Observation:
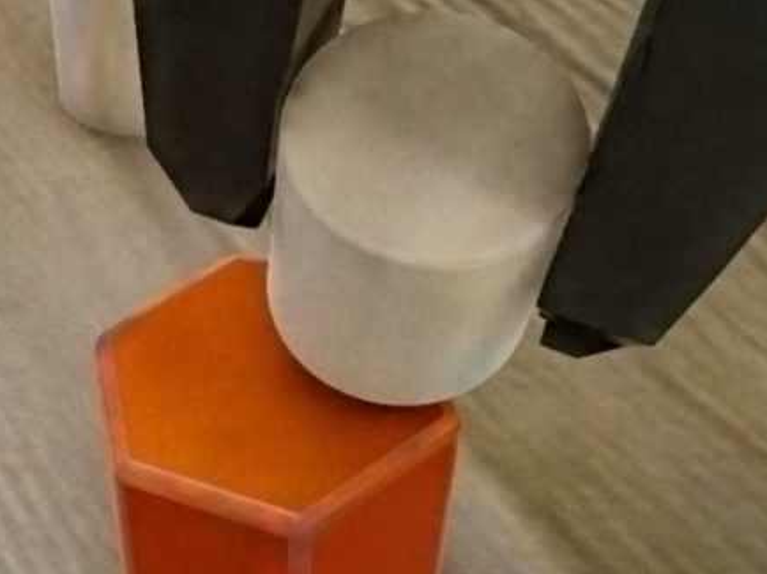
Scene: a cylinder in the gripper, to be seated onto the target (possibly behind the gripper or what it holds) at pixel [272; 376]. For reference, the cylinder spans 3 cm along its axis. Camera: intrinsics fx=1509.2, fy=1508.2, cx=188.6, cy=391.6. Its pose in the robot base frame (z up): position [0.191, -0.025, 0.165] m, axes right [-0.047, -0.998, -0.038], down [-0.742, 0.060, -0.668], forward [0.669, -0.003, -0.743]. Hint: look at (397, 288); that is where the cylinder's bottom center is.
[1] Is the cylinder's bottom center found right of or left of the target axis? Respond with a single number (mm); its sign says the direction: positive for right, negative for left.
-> 13

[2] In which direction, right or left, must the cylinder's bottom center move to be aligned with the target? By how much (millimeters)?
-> 13 mm left

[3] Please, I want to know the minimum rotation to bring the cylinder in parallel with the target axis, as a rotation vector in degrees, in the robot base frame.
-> [0, 17, 0]

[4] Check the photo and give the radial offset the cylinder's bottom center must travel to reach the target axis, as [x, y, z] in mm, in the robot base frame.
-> [-5.8, 14.4, 0.0]

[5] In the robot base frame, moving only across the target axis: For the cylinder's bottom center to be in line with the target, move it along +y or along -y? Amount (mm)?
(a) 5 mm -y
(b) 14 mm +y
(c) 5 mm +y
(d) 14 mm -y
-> b

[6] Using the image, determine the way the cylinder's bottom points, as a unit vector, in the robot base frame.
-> [0.29, 0.00, -0.96]

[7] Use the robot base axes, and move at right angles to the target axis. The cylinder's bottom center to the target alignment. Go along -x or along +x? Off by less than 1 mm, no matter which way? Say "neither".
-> -x

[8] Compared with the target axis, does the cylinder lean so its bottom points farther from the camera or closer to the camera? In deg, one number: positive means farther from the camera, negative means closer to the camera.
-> 17

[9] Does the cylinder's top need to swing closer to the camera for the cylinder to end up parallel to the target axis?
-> no

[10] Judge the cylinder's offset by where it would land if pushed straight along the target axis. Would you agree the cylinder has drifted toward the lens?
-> No

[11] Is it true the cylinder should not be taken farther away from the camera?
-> Yes
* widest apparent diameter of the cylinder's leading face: 263 px
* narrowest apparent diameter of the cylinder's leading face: 227 px
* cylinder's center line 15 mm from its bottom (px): (413, 217)
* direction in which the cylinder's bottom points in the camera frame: [0.02, 0.42, 0.91]
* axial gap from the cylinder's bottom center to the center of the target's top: 7 mm
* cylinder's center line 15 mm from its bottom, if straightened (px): (407, 184)
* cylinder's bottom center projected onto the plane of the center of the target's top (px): (393, 330)
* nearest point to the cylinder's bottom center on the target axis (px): (272, 334)
